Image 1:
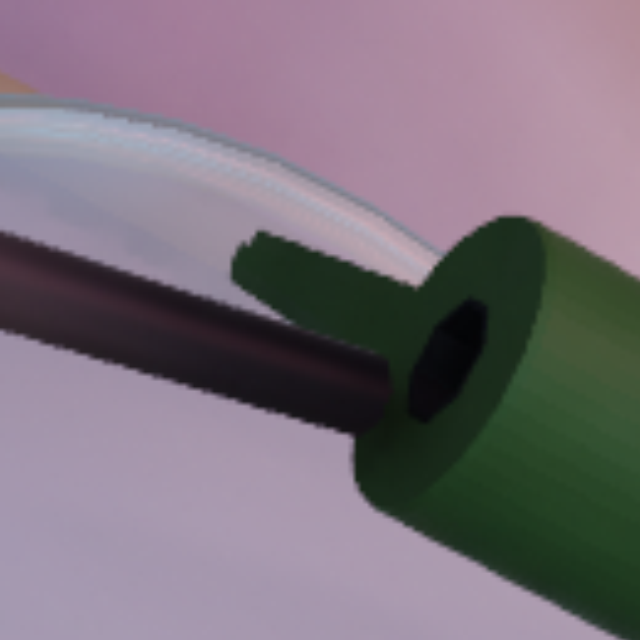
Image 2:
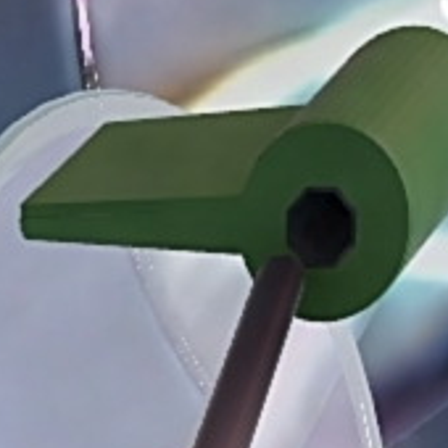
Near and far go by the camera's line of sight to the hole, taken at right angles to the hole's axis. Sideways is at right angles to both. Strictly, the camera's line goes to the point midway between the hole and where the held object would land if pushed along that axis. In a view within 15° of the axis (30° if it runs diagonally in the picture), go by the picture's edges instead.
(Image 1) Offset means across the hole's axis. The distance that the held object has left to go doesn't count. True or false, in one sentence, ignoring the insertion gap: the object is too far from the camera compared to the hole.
True, it is too far from the camera.

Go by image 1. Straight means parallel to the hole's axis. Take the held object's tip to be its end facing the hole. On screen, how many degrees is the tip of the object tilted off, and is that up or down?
9°, up

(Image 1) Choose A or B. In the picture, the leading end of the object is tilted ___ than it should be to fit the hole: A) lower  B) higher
B

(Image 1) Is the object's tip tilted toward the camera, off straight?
No.

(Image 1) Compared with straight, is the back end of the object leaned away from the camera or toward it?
Toward the camera

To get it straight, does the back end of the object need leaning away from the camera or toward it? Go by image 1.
Away from the camera

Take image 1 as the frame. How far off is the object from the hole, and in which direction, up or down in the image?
4 mm down
